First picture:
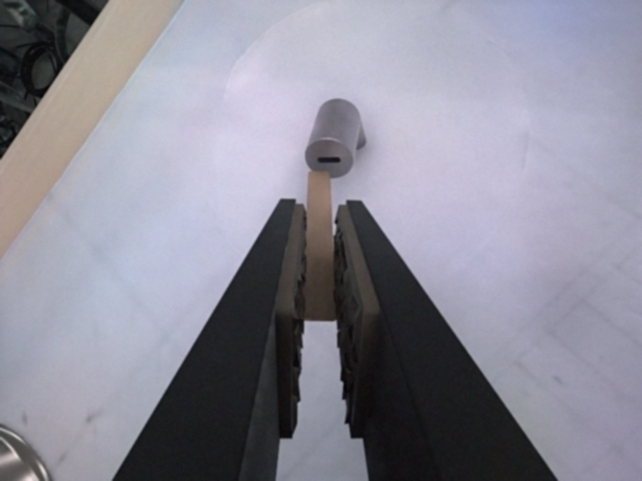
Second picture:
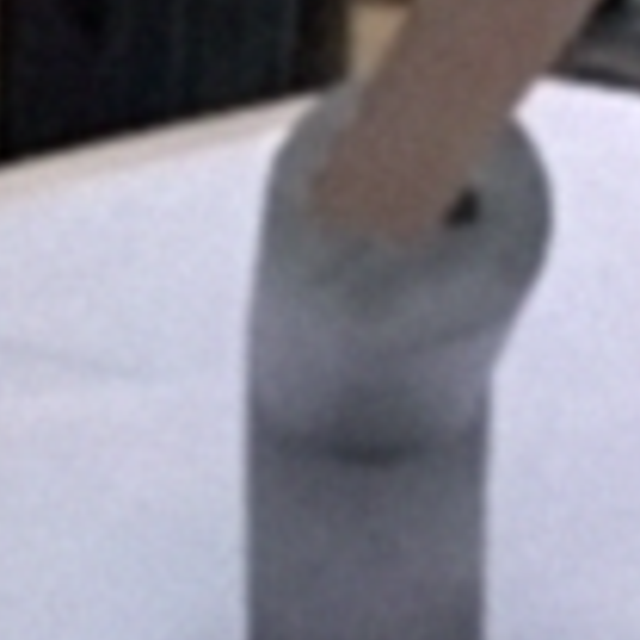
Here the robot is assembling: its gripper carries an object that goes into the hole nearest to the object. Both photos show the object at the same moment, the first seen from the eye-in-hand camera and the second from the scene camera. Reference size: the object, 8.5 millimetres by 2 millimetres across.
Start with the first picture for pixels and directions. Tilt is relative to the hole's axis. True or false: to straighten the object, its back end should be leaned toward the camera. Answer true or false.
false
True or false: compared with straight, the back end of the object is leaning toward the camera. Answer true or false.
true
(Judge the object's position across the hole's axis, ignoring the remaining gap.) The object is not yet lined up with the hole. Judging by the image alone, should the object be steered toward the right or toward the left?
Toward the right
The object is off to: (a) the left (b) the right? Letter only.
a
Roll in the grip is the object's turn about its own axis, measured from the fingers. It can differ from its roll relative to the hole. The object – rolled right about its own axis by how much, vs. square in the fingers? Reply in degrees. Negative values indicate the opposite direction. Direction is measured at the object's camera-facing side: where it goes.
2
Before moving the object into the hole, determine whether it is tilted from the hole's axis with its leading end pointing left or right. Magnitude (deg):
Left, 8 degrees
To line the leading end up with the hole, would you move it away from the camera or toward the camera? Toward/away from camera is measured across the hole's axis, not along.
Toward
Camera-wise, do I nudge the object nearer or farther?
nearer
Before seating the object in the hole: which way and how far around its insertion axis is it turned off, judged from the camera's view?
clockwise 12°
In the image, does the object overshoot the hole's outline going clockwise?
Yes.
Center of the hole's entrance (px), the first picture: [328, 160]
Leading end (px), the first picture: [319, 172]
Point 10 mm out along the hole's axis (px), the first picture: [324, 177]
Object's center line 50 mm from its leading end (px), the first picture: [319, 275]
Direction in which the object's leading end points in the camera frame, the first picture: [-0.01, -0.72, 0.70]
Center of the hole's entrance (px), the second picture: [410, 205]
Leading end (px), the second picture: [360, 225]
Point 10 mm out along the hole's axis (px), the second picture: [430, 144]
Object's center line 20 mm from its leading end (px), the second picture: [469, 52]
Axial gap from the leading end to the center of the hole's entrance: 4 mm
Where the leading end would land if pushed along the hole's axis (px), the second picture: [354, 247]
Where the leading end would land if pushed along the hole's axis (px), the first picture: [320, 165]
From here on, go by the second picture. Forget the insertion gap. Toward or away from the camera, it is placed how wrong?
Too much toward the camera
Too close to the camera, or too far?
Too close.
